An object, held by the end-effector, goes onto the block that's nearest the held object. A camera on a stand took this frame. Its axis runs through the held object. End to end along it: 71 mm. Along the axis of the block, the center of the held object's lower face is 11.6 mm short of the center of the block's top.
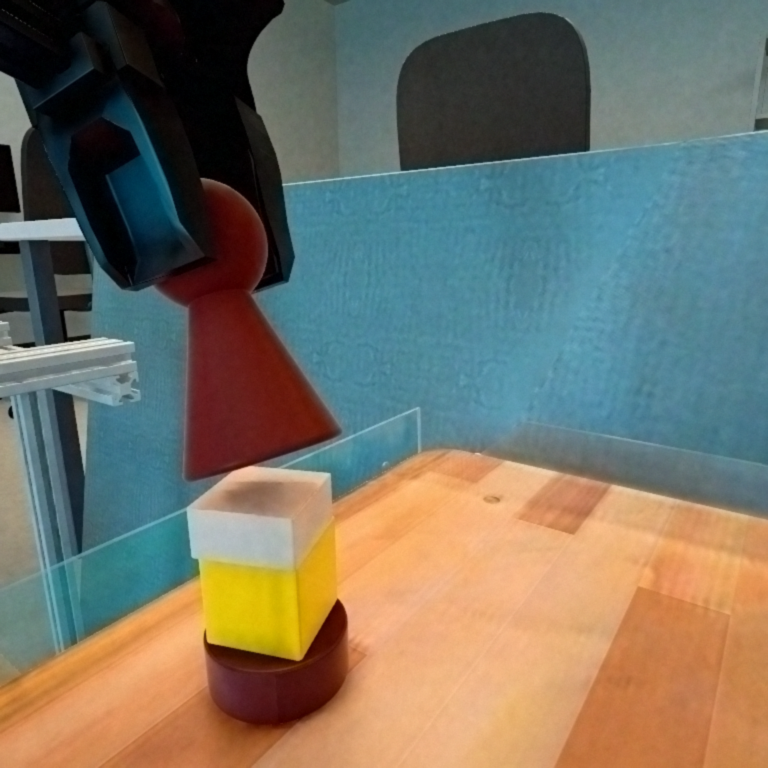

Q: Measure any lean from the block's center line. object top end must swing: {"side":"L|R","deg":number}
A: {"side":"R","deg":12}

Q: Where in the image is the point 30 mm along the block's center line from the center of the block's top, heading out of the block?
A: (255, 378)

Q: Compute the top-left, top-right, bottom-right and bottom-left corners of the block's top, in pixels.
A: (184, 507), (239, 464), (332, 472), (292, 519)

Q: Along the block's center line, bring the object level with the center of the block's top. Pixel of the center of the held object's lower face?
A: (269, 502)

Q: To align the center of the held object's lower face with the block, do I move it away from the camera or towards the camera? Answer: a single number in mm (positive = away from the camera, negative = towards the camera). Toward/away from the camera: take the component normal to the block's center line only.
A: +8.8

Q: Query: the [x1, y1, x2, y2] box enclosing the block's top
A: [184, 464, 332, 519]

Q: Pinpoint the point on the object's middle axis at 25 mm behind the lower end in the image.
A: (238, 361)

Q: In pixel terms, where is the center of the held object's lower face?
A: (266, 458)

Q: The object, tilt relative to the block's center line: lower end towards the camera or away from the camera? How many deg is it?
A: 20° towards

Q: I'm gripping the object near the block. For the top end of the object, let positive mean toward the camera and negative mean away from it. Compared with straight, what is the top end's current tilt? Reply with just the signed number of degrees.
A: -20

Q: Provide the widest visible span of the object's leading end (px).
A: 167

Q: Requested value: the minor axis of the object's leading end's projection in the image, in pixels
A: 4

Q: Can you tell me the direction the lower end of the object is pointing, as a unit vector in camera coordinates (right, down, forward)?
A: [0.29, 0.96, -0.04]

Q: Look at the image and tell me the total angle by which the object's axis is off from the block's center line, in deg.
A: 23
